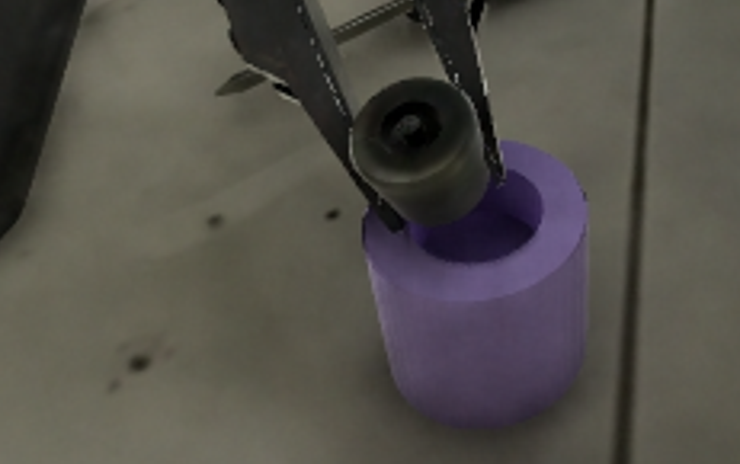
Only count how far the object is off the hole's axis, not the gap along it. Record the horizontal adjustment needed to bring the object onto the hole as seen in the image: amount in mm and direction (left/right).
5.3 mm right
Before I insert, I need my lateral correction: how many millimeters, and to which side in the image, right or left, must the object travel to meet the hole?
5.3 mm, right
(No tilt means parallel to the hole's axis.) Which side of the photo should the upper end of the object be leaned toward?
The right.
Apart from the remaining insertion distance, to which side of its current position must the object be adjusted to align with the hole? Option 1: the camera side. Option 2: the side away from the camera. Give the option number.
1
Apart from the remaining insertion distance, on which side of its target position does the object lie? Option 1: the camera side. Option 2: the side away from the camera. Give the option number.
2
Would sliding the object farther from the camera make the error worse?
Yes
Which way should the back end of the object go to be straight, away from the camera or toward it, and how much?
Away from the camera, 18 degrees.
